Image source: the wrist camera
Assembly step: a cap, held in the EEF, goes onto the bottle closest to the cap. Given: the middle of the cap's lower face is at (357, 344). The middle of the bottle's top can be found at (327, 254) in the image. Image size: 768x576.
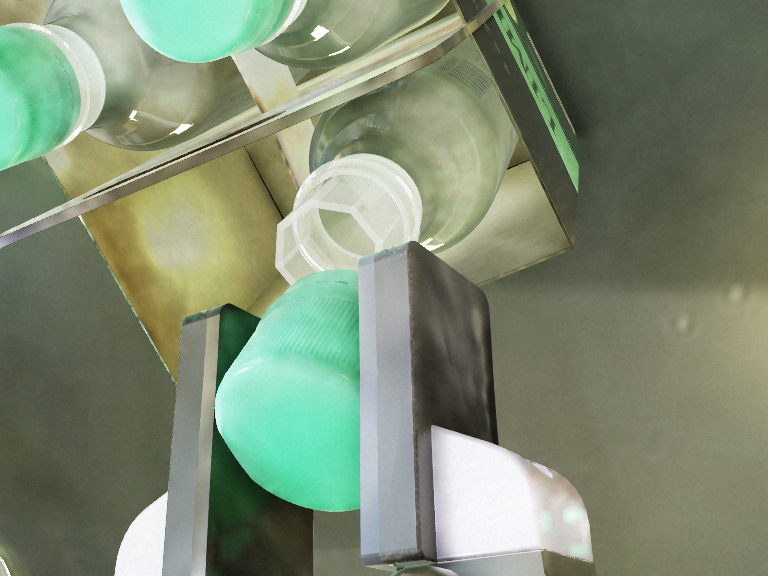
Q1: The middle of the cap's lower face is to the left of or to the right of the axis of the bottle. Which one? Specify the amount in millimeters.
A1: right, 14 mm
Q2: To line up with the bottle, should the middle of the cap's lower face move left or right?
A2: left
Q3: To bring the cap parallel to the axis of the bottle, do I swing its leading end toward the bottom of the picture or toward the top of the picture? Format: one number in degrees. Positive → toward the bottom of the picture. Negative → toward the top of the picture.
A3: 11.0
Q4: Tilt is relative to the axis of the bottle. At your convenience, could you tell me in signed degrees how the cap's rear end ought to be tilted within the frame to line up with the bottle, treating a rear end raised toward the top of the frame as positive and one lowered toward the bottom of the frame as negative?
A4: +11.0°
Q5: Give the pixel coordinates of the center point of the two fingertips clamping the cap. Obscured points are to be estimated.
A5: (334, 302)
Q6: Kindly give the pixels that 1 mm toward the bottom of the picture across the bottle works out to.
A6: 5.2
